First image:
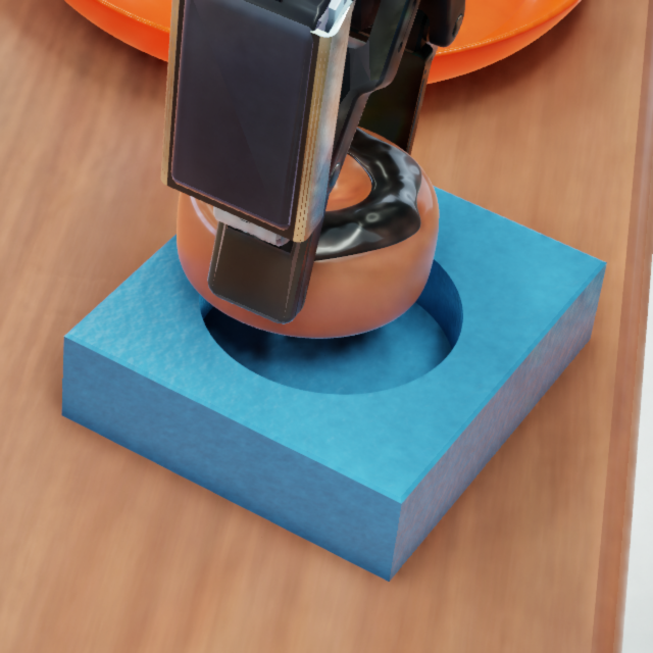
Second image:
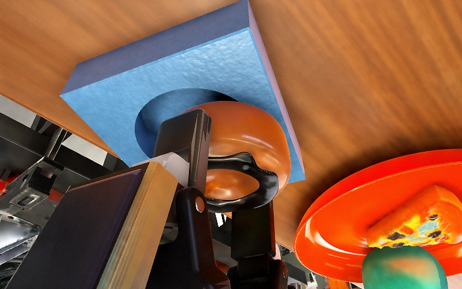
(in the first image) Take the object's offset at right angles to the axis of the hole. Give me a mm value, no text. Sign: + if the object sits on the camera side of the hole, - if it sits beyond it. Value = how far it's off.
-10.9
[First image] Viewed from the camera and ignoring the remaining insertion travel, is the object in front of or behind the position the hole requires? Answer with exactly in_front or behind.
behind
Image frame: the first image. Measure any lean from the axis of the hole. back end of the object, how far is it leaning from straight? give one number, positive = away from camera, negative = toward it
+3.1°
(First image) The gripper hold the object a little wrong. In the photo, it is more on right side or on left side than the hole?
Left side
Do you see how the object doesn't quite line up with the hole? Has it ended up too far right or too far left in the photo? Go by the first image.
It's ended up too far left.
